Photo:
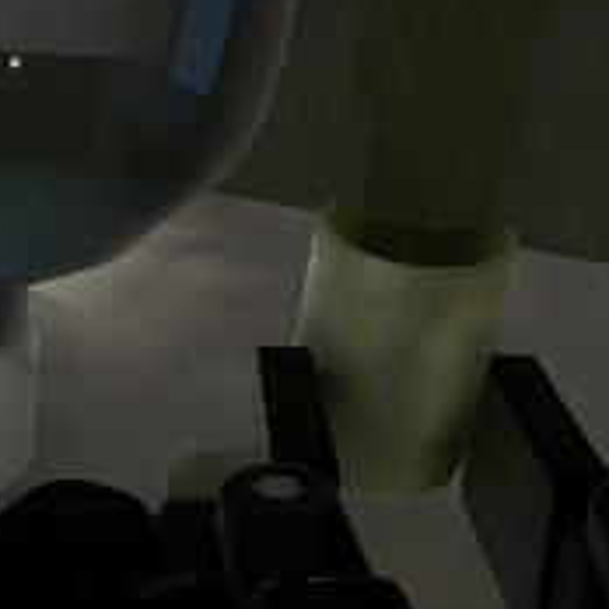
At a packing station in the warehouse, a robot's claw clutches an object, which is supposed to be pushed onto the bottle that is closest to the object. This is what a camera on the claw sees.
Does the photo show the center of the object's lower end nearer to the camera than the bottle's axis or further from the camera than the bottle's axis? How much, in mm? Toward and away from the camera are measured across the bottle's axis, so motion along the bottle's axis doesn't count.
0 mm
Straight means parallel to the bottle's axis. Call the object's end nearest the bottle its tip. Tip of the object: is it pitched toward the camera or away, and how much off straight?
Toward, 9°
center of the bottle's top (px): (421, 204)
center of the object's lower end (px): (418, 224)
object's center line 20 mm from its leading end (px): (392, 361)
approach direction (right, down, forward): [0.05, -0.90, -0.43]
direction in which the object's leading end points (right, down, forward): [0.04, -0.82, -0.57]
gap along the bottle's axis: 3 mm
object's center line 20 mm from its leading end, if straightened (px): (395, 372)
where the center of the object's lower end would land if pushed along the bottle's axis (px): (422, 204)
